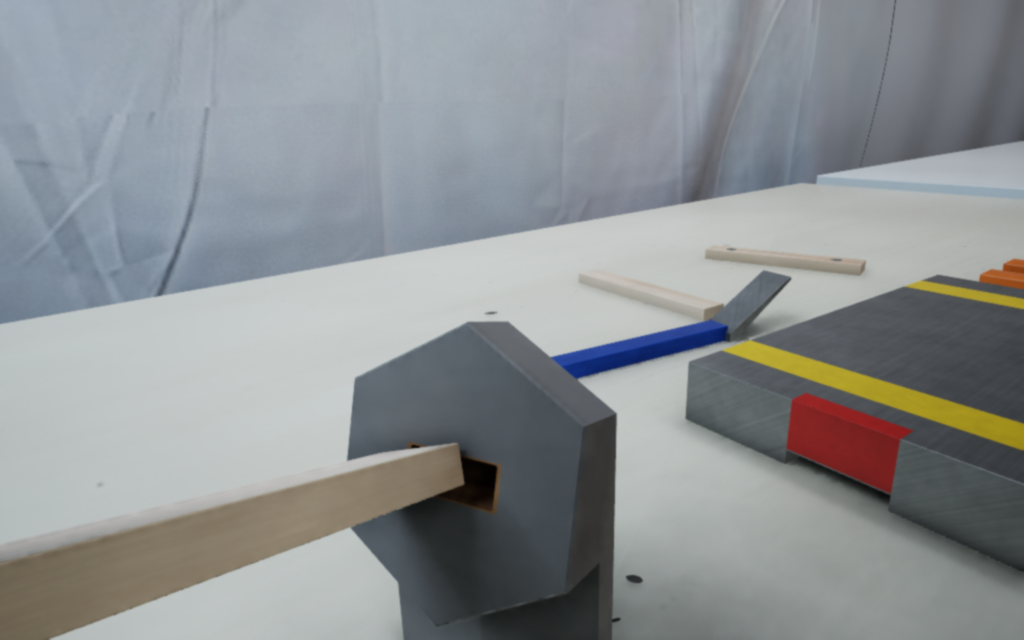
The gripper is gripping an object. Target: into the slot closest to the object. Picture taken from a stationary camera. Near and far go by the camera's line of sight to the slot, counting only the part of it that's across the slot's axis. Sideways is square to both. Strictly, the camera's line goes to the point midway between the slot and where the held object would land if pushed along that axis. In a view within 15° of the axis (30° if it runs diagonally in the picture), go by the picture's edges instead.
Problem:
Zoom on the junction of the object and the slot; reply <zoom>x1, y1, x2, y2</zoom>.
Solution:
<zoom>80, 170, 550, 640</zoom>
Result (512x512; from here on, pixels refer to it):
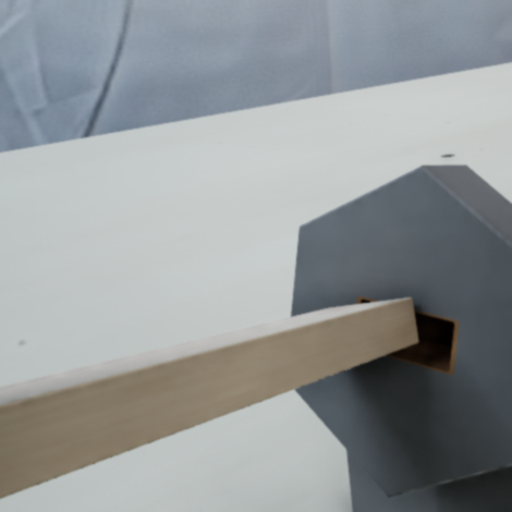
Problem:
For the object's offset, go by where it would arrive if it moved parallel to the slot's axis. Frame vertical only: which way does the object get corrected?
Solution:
Toward the bottom
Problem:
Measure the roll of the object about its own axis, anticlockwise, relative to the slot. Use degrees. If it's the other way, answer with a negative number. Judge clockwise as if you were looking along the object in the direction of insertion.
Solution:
+17.9
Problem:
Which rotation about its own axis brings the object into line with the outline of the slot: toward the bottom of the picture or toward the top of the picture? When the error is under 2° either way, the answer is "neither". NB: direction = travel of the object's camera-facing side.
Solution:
down
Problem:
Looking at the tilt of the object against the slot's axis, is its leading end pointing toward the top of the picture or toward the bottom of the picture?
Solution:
down
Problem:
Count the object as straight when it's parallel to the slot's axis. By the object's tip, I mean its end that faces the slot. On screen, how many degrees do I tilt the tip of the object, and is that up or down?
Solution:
1.5°, up
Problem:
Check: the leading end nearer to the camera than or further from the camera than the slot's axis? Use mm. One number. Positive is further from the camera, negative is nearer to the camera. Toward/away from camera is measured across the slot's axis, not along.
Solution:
+4.2
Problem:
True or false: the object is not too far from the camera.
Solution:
False
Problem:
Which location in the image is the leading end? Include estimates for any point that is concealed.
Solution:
(372, 324)
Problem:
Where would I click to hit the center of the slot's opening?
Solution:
(403, 334)
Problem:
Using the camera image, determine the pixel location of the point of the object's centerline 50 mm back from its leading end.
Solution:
(87, 409)
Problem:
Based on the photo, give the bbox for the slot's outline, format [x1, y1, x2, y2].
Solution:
[356, 298, 454, 372]
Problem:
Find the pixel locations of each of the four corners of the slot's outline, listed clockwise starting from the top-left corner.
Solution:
(361, 298), (454, 322), (449, 372), (356, 345)
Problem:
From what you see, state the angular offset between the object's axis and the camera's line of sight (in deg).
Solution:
36.5°
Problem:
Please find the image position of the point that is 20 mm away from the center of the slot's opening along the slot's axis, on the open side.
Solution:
(325, 365)
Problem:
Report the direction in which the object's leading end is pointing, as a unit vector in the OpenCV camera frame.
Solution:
[0.46, 0.03, 0.89]
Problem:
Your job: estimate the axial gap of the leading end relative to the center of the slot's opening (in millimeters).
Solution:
1.3 mm
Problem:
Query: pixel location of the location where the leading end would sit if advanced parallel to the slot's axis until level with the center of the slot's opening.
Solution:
(377, 323)
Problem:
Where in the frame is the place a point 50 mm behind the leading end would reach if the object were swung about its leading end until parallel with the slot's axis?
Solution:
(89, 423)
